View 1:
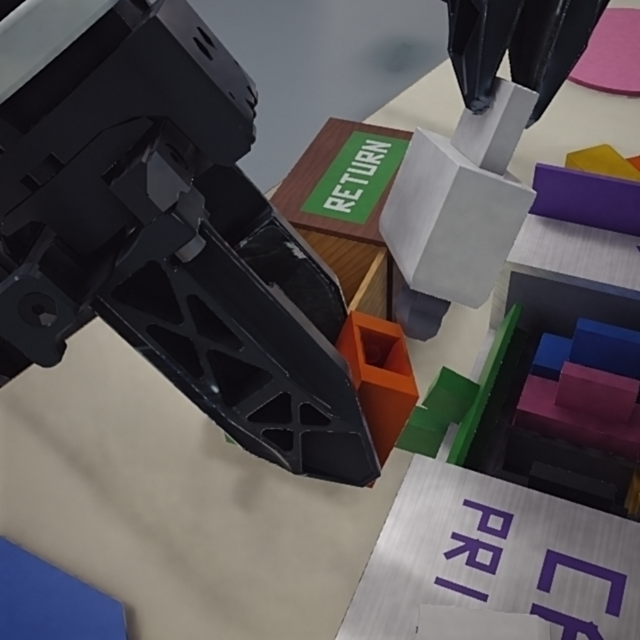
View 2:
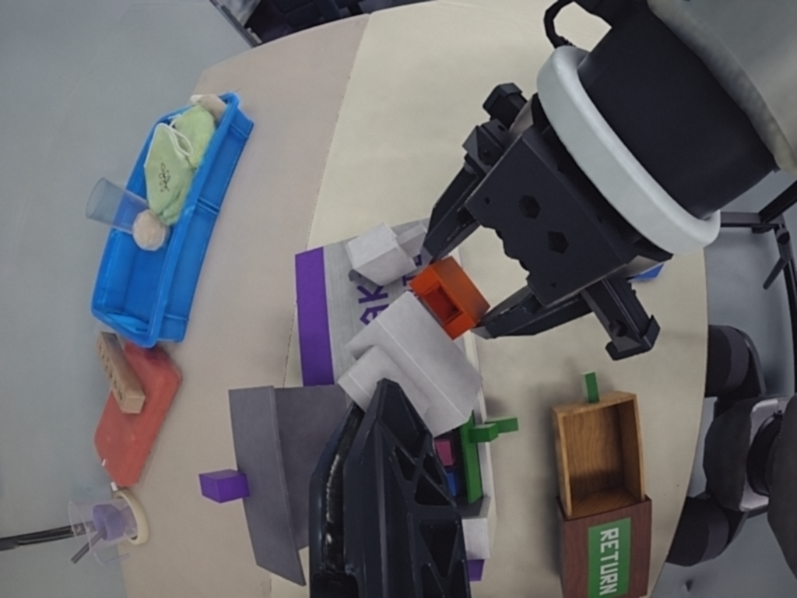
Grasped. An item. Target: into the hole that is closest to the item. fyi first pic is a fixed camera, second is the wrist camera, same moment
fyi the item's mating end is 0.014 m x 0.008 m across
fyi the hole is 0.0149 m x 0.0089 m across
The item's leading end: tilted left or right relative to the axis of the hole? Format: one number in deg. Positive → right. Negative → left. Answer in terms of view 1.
3
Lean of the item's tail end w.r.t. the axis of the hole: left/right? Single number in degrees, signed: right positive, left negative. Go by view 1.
-3
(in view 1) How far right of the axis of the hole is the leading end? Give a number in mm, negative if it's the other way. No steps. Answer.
3.6
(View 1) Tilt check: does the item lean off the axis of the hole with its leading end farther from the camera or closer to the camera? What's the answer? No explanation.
Closer
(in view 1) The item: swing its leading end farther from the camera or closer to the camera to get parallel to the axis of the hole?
Farther
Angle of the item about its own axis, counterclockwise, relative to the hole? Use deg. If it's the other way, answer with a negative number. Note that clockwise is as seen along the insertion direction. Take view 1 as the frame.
0
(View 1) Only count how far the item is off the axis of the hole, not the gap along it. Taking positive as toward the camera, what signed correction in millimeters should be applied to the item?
+1.2 mm
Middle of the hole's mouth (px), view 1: (382, 351)
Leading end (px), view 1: (410, 330)
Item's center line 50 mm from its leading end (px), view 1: (499, 125)
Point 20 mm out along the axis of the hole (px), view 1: (418, 279)
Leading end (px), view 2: (427, 313)
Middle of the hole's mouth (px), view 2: (441, 303)
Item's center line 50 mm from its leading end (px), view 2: (373, 379)
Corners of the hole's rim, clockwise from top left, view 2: (421, 295), (437, 281), (461, 312), (444, 324)
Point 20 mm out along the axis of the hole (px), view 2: (421, 318)
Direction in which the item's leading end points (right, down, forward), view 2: [0.39, -0.36, 0.85]
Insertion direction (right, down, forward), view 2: [0.47, -0.28, 0.84]
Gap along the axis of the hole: 7.4 mm
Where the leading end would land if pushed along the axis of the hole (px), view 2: (434, 308)
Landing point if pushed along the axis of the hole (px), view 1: (397, 355)
